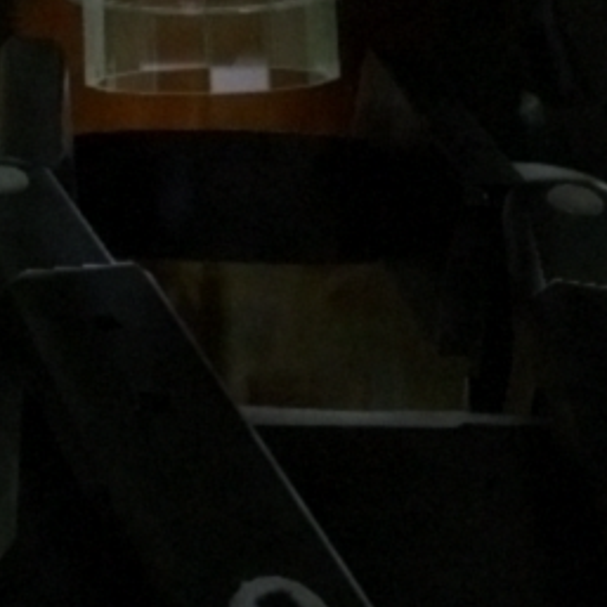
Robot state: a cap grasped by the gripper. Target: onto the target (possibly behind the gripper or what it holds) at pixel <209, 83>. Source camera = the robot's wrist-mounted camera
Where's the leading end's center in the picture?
(214, 138)

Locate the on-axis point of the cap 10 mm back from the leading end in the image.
(215, 217)

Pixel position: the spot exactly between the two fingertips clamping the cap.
(203, 108)

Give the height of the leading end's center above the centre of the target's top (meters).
0.008

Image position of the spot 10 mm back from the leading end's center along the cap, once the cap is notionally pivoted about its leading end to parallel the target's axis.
(216, 217)

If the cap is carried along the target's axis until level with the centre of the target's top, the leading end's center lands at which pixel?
(212, 77)

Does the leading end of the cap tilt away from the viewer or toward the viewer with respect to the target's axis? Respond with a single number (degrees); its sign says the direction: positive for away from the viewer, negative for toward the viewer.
-1

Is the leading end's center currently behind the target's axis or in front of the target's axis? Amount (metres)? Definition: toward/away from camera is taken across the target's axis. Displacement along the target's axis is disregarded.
Unclear from this view: probably between 0.015 m in front and 0.003 m in front. I'd look again from closer, or from another side.

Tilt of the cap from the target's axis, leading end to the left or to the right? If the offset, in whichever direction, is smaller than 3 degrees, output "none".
none
